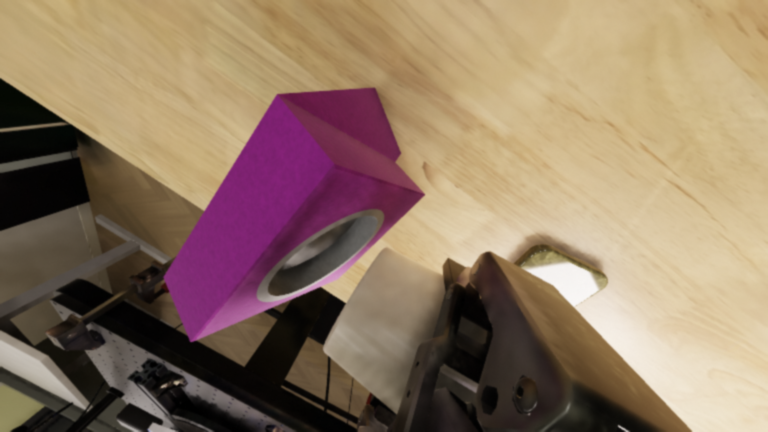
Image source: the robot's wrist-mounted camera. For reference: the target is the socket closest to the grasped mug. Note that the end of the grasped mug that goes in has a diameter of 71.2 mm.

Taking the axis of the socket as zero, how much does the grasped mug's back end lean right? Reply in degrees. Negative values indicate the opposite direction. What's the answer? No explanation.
+21
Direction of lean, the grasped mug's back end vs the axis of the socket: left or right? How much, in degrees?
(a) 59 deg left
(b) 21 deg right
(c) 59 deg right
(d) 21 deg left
b
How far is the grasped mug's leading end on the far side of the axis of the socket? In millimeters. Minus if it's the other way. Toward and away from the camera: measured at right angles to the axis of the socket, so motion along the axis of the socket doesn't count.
+10.8
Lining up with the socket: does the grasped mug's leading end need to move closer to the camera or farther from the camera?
closer
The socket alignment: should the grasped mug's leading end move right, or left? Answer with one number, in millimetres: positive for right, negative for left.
-0.6
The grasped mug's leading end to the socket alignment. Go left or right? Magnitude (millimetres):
0.6 mm left
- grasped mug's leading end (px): [356, 294]
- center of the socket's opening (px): [329, 256]
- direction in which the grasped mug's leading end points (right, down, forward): [-0.86, -0.50, 0.14]
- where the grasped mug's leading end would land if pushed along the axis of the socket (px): [333, 259]
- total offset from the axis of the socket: 10.8 mm
